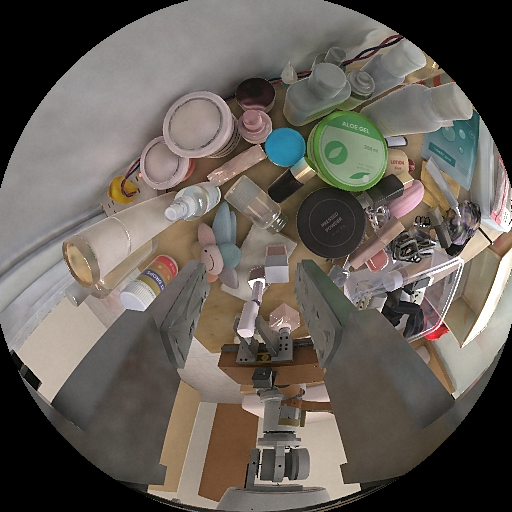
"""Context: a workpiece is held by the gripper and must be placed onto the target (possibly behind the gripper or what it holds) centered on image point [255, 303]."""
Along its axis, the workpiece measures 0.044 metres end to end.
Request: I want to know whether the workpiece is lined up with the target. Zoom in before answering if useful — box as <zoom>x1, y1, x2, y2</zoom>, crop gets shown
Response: <zoom>200, 260, 300, 360</zoom>
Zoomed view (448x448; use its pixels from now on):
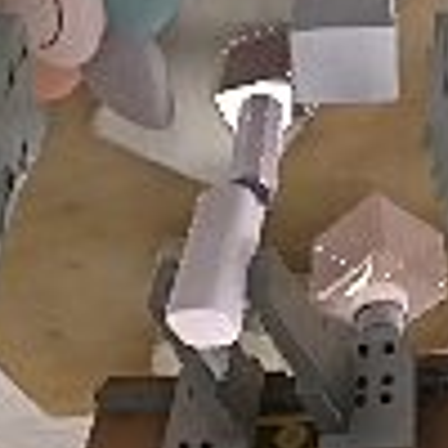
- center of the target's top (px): (250, 194)
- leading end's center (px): (231, 206)
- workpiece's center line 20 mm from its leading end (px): (218, 258)
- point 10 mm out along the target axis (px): (247, 218)
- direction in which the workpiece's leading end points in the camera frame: [0.15, -0.49, 0.86]
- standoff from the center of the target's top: 3.0 mm
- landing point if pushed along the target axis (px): (232, 198)
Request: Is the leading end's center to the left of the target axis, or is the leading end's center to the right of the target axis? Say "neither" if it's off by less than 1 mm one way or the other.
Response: left
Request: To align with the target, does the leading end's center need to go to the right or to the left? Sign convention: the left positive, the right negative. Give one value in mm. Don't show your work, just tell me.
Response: -4.7
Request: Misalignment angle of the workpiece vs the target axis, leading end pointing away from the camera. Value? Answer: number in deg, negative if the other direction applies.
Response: -2.3
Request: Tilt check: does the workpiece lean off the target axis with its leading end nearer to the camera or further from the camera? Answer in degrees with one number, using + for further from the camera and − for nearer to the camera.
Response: -2.3
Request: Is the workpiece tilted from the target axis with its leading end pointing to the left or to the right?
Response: right
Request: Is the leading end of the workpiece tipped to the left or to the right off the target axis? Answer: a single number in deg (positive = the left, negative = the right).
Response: -3.4
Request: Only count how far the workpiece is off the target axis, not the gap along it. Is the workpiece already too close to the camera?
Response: No
